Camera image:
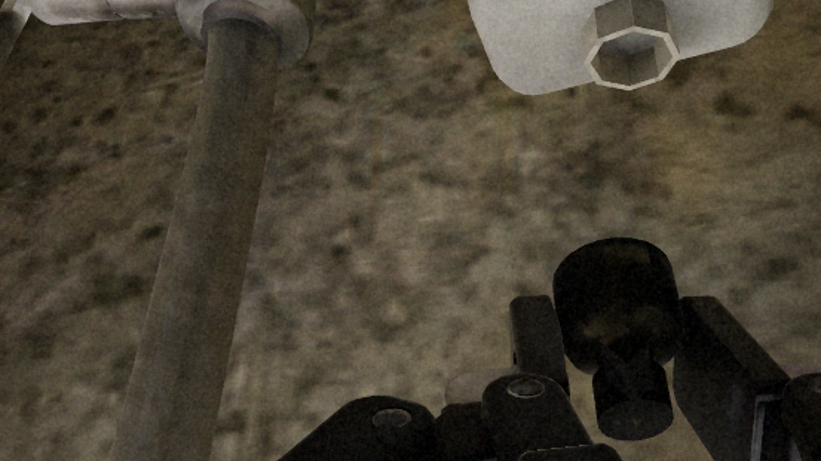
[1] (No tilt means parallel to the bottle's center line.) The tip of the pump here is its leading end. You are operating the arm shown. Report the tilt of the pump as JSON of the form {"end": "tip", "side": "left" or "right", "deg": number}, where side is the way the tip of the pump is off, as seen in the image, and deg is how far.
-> {"end": "tip", "side": "left", "deg": 3}
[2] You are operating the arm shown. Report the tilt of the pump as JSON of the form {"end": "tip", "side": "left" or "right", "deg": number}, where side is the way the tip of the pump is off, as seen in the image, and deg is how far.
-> {"end": "tip", "side": "left", "deg": 3}
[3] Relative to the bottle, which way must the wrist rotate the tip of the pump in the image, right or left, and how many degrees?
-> Right, 3 degrees
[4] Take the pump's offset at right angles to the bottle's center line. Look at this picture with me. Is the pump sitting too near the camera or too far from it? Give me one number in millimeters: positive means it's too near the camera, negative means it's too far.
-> -10.6 mm
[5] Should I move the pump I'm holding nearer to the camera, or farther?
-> I should move it nearer.
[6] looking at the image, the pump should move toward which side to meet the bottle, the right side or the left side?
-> the right side
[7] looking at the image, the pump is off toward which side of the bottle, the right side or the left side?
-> the left side
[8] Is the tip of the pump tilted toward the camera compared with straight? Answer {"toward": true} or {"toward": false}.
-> {"toward": false}
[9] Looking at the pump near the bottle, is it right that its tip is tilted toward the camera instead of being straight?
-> No
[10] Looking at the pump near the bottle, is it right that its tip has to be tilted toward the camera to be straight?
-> Yes
